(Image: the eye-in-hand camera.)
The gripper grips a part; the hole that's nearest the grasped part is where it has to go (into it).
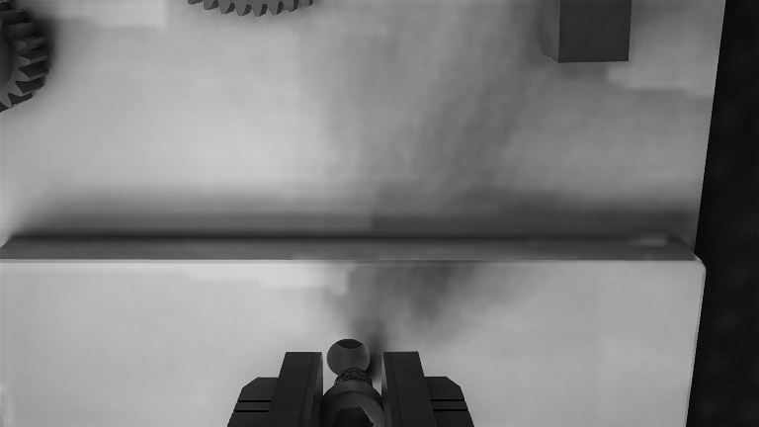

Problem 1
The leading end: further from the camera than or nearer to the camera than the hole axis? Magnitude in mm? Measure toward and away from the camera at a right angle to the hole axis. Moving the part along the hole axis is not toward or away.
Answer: further, 5.5 mm
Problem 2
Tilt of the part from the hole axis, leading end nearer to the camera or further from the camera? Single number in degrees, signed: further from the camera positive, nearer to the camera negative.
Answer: 15
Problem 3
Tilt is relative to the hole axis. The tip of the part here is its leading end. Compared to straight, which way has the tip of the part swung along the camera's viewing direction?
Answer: Away from the camera
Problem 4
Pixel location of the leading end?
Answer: (353, 386)
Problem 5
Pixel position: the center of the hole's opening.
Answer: (348, 358)
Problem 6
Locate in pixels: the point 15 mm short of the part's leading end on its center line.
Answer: (352, 405)
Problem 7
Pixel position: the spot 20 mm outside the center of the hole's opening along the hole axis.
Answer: (345, 407)
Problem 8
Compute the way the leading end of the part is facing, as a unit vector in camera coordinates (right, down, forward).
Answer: [-0.02, -0.04, 1.00]
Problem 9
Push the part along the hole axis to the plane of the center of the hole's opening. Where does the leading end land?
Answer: (353, 381)
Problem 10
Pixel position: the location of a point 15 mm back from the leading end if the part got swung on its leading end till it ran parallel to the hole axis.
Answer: (351, 424)
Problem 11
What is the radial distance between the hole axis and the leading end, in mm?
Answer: 5.7 mm
